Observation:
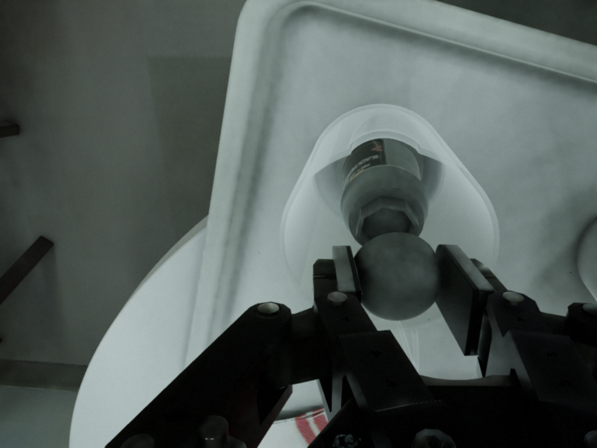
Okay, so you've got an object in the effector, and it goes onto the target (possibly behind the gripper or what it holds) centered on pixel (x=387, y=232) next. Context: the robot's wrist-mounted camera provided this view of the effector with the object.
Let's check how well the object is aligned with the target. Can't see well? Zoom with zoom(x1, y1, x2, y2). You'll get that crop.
zoom(310, 180, 460, 330)
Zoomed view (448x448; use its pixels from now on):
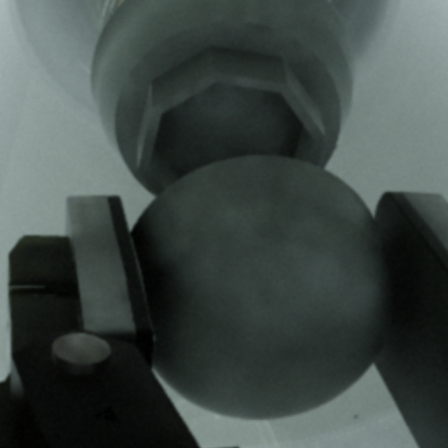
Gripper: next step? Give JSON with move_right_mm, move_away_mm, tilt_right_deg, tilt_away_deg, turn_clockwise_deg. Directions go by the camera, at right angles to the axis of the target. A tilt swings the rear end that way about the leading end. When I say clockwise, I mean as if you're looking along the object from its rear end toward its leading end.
{"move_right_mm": -0.7, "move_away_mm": -1.8, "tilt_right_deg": -6, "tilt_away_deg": 3, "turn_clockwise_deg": 0}
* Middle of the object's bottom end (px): [250, 272]
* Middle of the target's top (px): [230, 154]
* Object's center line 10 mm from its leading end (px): [266, 318]
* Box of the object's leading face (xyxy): [120, 156, 383, 380]
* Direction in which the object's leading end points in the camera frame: [0.01, -0.42, 0.91]
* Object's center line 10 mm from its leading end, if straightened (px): [257, 322]
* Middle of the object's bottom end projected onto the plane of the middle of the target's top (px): [237, 166]
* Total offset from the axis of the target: 0.20 cm
